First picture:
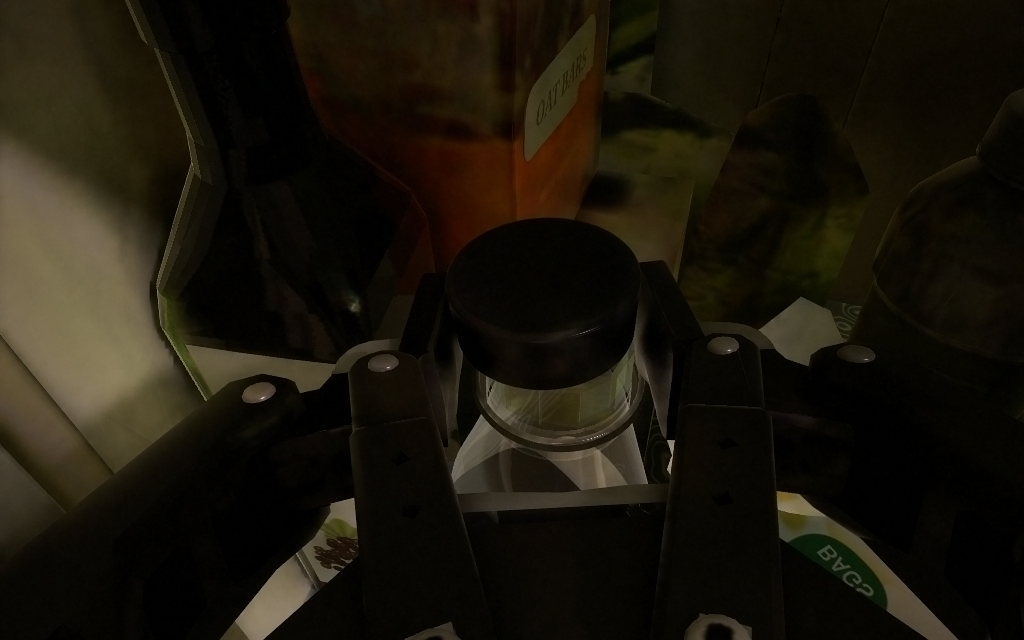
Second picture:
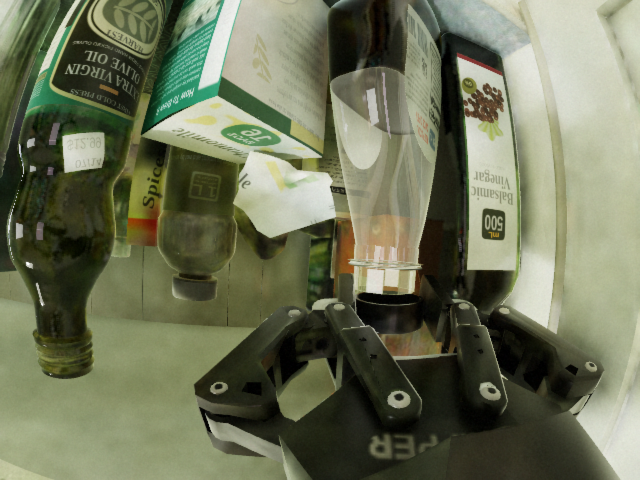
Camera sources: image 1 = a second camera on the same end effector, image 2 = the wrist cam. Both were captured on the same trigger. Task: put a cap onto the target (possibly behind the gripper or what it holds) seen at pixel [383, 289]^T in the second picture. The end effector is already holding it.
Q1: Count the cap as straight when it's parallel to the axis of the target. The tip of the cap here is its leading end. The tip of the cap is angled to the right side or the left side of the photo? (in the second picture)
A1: It is angled to the left side.
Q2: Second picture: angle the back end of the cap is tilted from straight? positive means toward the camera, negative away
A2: -3°
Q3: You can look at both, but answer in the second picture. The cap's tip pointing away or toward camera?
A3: toward
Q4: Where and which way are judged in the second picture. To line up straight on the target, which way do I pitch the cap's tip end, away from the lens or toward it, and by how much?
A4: Away from the lens, 3°
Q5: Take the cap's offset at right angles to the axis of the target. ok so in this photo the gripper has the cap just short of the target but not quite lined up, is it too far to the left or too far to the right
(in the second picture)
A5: too far to the right
